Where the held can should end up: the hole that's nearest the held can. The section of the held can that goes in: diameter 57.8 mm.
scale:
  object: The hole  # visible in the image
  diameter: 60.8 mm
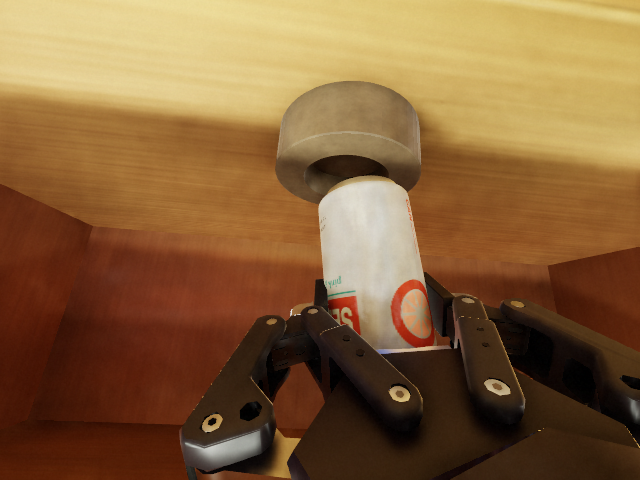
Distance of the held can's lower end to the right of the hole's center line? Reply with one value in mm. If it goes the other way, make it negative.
10.5
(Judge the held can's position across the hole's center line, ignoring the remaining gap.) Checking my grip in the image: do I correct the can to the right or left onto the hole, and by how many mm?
Left, 10.5 mm
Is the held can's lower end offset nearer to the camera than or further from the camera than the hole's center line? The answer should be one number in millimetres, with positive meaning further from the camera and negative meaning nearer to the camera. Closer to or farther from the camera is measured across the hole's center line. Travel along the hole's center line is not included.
-9.6
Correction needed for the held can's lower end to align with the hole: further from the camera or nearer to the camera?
further
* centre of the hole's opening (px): (345, 180)
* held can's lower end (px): (360, 193)
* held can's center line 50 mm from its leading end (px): (370, 267)
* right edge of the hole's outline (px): (389, 180)
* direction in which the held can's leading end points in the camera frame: [-0.07, -0.95, 0.30]
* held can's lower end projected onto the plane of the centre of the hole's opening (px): (361, 173)
